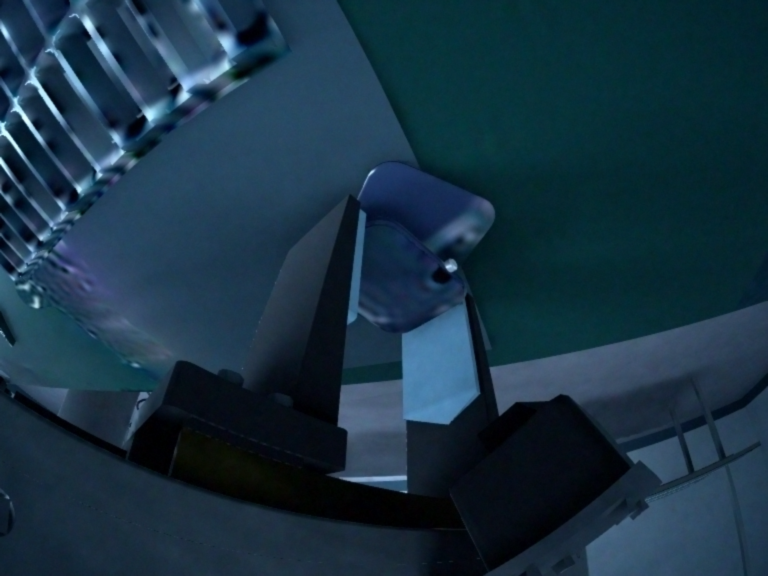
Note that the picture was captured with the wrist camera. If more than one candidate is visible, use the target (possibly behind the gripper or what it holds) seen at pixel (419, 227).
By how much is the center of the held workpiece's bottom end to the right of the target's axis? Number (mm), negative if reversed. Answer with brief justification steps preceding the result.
Leading end at (393, 274), target at (419, 227)
Gap along the axis ≈ 15.1 mm
Pushed straight on, it lands at (392, 244)
Its miss has a component of 27.6 px left
Scale that way ≈ 2.87 px/mm
Offset = 27.6 / 2.87 = 9.6 mm
So: -9.6

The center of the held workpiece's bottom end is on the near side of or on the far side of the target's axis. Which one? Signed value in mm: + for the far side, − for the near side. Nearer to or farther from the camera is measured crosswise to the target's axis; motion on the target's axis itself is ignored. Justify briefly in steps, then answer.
Leading end at (393, 274), target at (419, 227)
Gap along the axis ≈ 15.1 mm
Pushed straight on, it lands at (392, 244)
Its miss has a component of 16.1 px to the far side
Scale that way ≈ 2.26 px/mm
Offset = 16.1 / 2.26 = 7.1 mm
So: 7.1

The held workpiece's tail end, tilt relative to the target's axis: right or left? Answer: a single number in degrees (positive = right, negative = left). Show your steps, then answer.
Leading end at (393, 274)
10 mm back along its center line: (393, 296)
If it were straight, that would be at (393, 296)
The difference has a component of 0.5 px left
At about 3.28 px/mm, that's 0.5 / 3.28 = 0.2 mm
Its tail end leans asin(0.2 / 10) = 1° that way, so its leading end points right
So: -1

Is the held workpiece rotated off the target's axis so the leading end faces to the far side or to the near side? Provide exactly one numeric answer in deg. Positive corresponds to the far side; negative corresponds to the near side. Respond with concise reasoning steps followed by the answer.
If it were straight, the held workpiece would be seen about 44° from end-on
It's seen about 44° from end-on
Its tail end leans 44 - 44 = 0°
So: 0
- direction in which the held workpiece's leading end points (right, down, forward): [0.02, -0.72, 0.69]
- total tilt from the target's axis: 1 degree
